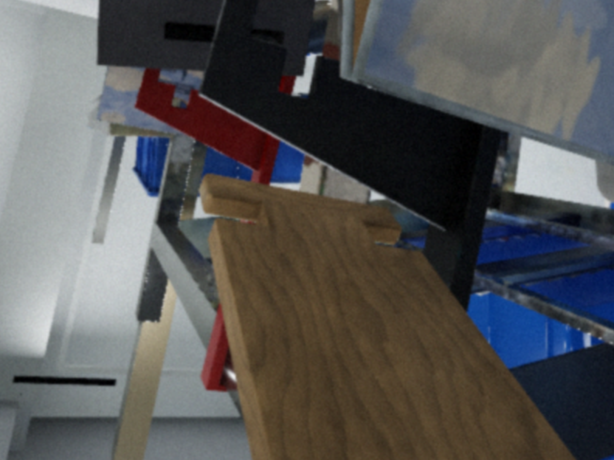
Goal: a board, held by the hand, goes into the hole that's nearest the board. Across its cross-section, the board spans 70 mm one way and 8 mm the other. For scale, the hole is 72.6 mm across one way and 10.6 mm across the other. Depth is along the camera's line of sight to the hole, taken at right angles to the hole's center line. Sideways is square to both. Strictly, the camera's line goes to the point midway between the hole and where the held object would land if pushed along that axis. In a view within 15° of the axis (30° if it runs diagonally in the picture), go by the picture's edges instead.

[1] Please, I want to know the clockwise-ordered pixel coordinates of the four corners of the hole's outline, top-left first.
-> (165, 21), (284, 31), (282, 47), (163, 39)
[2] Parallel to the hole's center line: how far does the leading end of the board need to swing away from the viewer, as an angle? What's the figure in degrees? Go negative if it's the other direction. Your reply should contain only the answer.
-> 0
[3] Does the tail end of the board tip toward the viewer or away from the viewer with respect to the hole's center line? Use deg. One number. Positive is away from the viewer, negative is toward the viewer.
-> 0
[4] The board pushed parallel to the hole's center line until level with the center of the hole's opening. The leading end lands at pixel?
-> (226, 51)
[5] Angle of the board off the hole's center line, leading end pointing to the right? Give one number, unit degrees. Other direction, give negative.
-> 0
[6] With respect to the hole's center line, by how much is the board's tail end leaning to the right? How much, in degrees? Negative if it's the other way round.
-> 0
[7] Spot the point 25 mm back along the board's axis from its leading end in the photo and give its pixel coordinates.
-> (320, 243)
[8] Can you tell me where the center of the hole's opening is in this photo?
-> (226, 35)
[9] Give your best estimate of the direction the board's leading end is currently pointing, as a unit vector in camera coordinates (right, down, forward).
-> [-0.28, -0.36, 0.89]
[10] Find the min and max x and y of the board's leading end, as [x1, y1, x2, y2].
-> [198, 172, 387, 223]
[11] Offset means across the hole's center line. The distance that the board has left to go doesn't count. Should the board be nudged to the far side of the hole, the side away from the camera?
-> No
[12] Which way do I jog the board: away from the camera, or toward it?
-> toward
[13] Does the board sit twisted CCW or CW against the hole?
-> It sits twisted 12° CW.
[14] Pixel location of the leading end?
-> (299, 199)
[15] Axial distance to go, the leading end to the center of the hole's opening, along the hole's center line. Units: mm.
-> Hard to tell at this size: roughly 157 to 193 mm. A closer look would settle it.
